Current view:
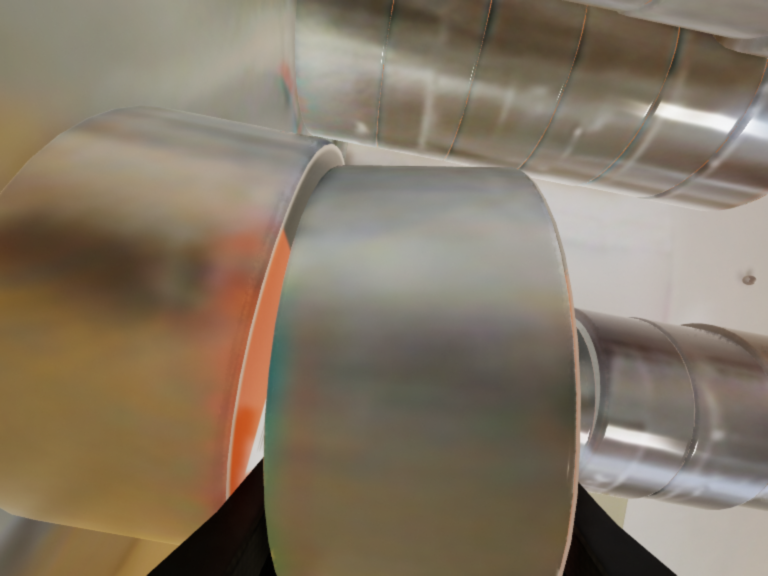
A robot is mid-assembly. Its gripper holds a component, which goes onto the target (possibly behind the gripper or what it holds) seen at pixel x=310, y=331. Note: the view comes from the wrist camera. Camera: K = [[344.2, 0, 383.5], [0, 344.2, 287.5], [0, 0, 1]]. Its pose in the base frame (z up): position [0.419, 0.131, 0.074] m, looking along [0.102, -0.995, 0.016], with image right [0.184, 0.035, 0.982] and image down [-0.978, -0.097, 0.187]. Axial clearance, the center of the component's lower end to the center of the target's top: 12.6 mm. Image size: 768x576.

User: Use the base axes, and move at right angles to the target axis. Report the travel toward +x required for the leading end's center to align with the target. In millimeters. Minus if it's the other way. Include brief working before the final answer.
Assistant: Move toward the bottom of the picture ≈ -6.7 mm, along [-1.00, 0.09, 0.00]
Move further from the camera ≈ 0.5 mm, along [-0.09, -1.00, 0.00]
x: -6.7 × -1.0 + 0.5 × -0.09 = 6.7 mm
So: 6.7

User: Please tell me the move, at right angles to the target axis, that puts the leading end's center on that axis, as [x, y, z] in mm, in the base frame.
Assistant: [6.7, -1.1, 0.0]

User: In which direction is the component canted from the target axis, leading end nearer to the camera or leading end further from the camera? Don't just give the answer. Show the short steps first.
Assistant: If it were straight, the component would be seen about 86° from end-on
It's seen about 78° from end-on
Its back end leans 86 - 78 = 8° nearer to the camera, so its leading end points further from the camera
So: further

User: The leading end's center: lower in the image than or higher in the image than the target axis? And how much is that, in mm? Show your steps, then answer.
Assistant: Leading end at [341, 357], target at [310, 331]
Gap along the axis ≈ 12.6 mm
Pushed straight on, it lands at [306, 350]
Its miss has a component of 19.2 px toward the bottom of the picture
Scale that way ≈ 2.86 px/mm
Offset = 19.2 / 2.86 = 6.7 mm
So: 6.7 mm lower

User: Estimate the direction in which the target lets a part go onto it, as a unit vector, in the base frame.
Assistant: [0.00, 0.00, -1.00]

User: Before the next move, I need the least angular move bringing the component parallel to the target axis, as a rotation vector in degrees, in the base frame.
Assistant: [7, -7, 0]
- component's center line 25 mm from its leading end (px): [412, 361]
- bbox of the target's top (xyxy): [227, 143, 347, 549]
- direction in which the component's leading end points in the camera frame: [-0.99, -0.05, 0.09]
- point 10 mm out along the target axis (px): [338, 336]
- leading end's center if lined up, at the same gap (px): [345, 338]
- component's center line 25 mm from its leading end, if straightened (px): [410, 369]
